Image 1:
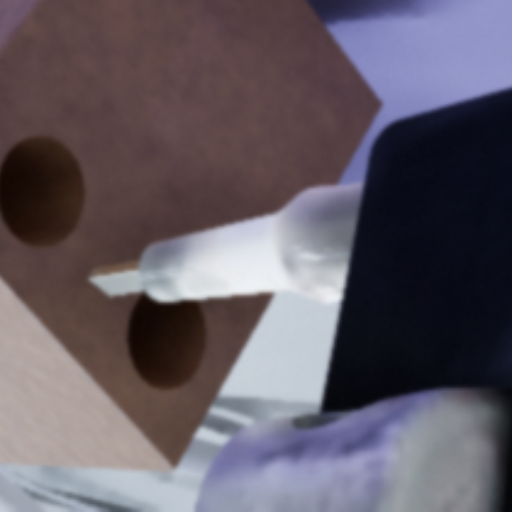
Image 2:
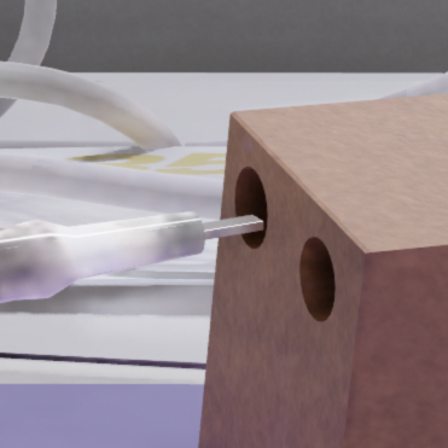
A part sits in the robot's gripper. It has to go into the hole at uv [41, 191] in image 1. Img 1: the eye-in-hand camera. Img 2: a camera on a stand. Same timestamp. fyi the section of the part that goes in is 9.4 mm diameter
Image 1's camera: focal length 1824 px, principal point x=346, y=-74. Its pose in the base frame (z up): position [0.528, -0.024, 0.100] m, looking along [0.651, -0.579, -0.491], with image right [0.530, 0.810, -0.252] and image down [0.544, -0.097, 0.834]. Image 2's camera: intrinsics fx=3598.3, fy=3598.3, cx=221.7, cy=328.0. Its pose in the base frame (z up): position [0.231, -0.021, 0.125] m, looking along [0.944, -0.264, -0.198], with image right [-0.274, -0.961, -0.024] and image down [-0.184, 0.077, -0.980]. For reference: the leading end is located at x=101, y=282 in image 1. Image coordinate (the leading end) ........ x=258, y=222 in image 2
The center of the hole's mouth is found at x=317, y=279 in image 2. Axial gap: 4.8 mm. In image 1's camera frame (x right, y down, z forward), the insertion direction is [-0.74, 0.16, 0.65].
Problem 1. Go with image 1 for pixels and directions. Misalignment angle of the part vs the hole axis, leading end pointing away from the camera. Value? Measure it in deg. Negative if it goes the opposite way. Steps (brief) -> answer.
If it were straight, the part would be seen about 40° from end-on
It's seen about 39° from end-on
Its rear end leans 40 - 39 = 1° closer to the camera, so its leading end points farther from the camera
Final answer: +1
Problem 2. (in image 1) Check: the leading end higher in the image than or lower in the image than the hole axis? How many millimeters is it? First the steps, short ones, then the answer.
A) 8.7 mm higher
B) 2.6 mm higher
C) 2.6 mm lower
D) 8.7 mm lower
Leading end at x=101, y=282, hole at x=41, y=191
Gap along the axis ≈ 4.8 mm
Pushed straight in, it lands at x=67, y=284
Its miss has a component of 94.6 px down in the image
Scale that way ≈ 10.9 px/mm
Offset = 94.6 / 10.9 = 8.7 mm
Final answer: D
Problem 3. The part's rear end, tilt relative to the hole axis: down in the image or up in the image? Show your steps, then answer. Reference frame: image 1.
Leading end at x=101, y=282
30 mm back along its center line: x=336, y=242
If it were straight, that would be at x=343, y=269
The difference has a component of 27.9 px up in the image
At about 12.61 px/mm, that's 27.9 / 12.61 = 2.2 mm
Its rear end leans asin(2.2 / 30) = 4° that way, so its leading end points down in the image
Final answer: Up
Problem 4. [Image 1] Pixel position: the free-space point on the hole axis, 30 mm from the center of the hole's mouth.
x=272, y=166
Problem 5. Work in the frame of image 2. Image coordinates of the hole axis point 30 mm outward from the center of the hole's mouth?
x=83, y=303
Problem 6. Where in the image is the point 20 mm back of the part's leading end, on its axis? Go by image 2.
x=107, y=247
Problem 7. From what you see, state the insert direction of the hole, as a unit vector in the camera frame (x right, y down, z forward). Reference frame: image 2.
[0.92, -0.10, 0.38]
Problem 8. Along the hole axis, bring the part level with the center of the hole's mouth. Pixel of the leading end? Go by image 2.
x=294, y=218
